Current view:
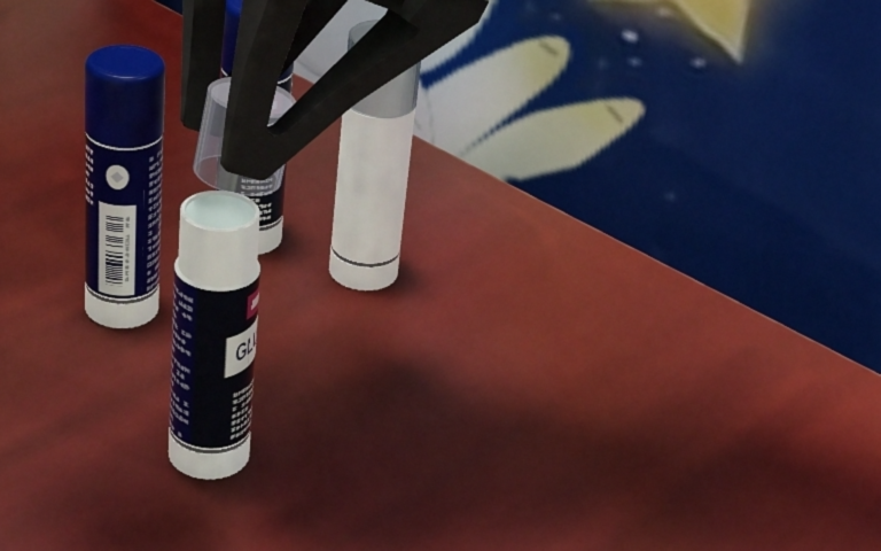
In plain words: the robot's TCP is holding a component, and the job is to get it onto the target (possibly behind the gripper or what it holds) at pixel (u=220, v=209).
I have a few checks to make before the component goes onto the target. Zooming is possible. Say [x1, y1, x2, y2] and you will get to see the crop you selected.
[140, 110, 350, 320]
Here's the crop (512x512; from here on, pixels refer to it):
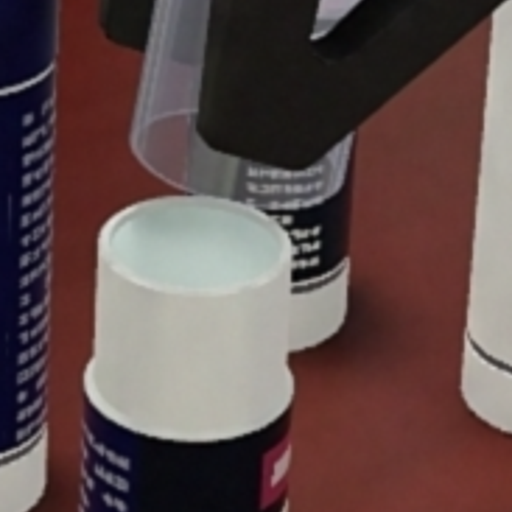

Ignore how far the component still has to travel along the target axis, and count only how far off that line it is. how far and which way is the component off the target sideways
4.2 mm right

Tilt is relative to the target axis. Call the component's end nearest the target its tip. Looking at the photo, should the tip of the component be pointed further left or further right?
It should be pointed further right.

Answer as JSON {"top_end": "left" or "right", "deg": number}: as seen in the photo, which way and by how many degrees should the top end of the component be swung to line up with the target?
{"top_end": "left", "deg": 8}

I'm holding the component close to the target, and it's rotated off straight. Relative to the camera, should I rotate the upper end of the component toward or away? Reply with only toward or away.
toward

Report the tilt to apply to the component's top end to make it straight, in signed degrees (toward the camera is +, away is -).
+4°

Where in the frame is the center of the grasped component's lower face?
(237, 158)

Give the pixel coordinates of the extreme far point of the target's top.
(198, 193)

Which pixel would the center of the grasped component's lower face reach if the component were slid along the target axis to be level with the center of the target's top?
(233, 236)
